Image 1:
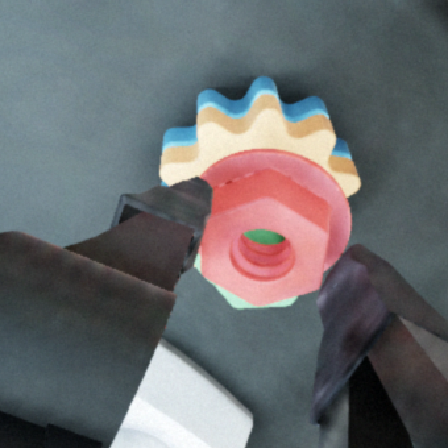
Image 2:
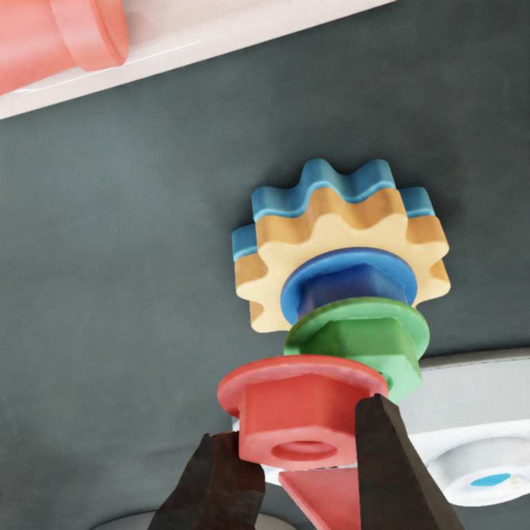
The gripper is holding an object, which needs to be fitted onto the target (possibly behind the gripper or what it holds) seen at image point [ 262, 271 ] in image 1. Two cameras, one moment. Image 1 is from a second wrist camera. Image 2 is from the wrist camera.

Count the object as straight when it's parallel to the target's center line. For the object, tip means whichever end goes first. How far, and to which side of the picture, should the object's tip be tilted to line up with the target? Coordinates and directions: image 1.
9° to the left
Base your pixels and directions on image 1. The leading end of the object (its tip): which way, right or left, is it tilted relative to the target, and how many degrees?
Right, 9°
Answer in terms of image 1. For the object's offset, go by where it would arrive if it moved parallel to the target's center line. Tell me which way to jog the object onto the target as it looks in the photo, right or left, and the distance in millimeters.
Left, 2.5 millimeters
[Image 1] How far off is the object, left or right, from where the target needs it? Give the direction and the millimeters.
2.5 mm right
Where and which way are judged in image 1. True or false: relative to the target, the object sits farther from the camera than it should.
False
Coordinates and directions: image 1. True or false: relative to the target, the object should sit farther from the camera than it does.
True
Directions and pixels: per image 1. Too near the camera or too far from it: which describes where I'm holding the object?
Too near the camera.
